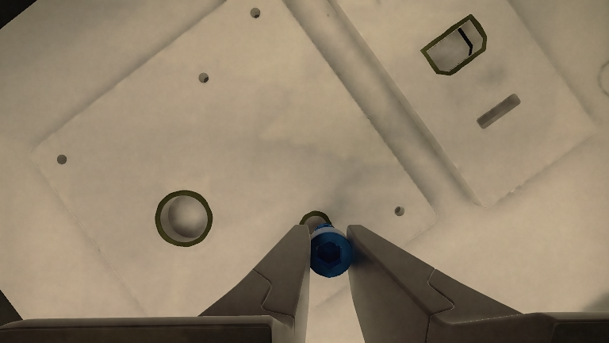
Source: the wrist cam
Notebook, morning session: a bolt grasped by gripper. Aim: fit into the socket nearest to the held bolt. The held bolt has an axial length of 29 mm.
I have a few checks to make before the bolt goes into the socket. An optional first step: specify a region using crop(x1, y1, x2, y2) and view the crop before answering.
crop(270, 190, 370, 290)
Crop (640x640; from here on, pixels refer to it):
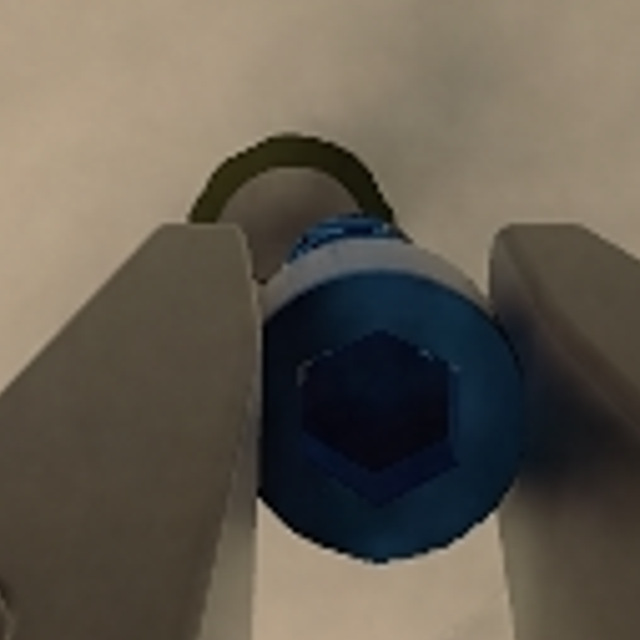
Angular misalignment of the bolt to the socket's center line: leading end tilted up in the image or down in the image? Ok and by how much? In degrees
Down, 0.8°
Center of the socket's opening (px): [290, 243]
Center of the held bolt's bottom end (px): [355, 287]
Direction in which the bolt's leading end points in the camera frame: [0.02, -0.02, 1.00]
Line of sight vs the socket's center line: 11.1°
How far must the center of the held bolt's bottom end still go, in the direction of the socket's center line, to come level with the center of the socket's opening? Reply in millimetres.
Can't tell exactly when looking along the axis: roughly 2 to 17 mm. A look from the side would help.
